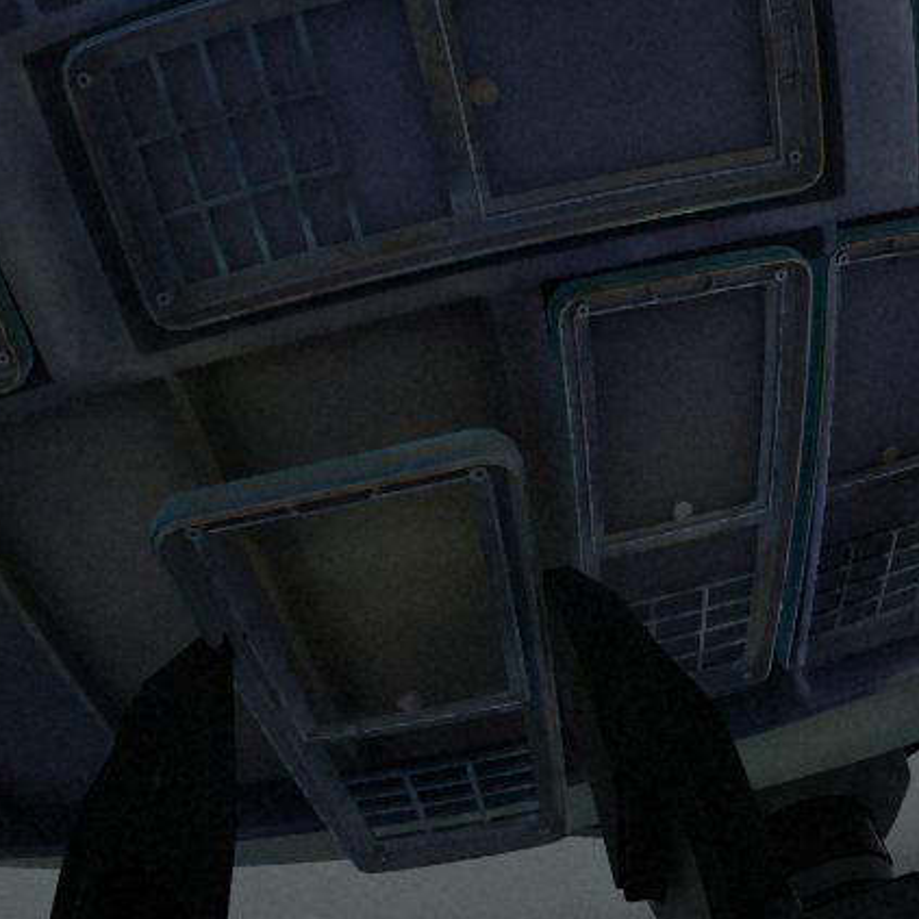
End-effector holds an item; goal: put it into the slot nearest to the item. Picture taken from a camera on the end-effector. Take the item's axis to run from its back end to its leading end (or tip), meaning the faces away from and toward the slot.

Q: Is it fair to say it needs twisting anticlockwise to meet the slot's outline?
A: Yes
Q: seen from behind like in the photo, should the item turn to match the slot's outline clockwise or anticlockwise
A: anticlockwise
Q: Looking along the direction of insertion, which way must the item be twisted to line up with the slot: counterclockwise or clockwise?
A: counterclockwise
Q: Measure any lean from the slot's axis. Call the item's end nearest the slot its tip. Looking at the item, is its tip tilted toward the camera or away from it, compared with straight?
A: toward
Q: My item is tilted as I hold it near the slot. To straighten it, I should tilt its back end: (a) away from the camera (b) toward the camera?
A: b
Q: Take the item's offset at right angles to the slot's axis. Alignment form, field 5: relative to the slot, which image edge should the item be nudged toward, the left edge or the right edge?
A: Right edge
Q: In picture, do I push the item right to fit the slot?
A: Yes
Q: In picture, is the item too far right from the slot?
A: No
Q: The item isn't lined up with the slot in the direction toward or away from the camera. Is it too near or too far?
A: Too near
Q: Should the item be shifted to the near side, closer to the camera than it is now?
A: No
